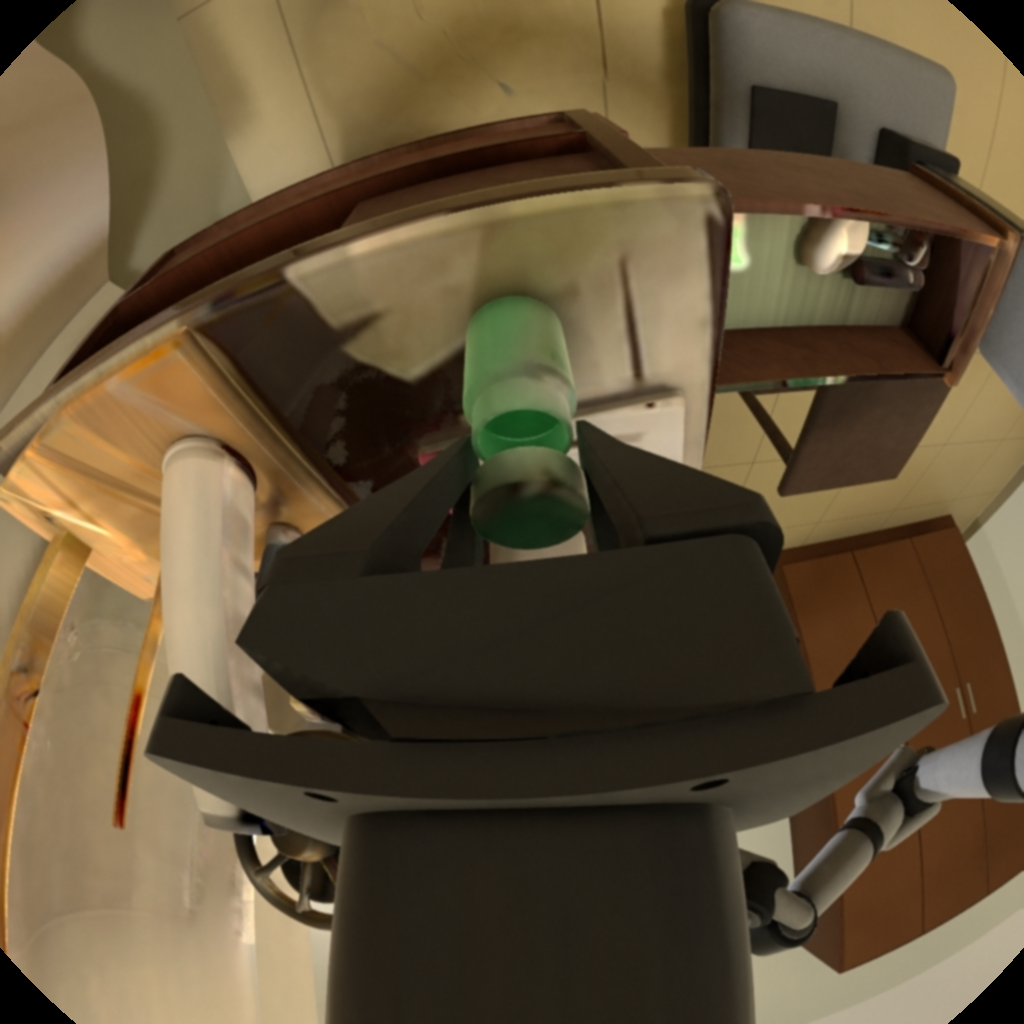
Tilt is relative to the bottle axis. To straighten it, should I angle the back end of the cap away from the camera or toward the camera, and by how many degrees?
Away from the camera, 3 degrees
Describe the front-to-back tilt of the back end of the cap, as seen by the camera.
Leaning toward the camera
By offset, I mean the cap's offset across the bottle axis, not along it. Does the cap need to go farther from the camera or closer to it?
Closer to the camera, by 12 mm.
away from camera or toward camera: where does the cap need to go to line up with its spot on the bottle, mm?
toward camera, 12 mm
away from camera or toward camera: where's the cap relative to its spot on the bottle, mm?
away from camera, 12 mm
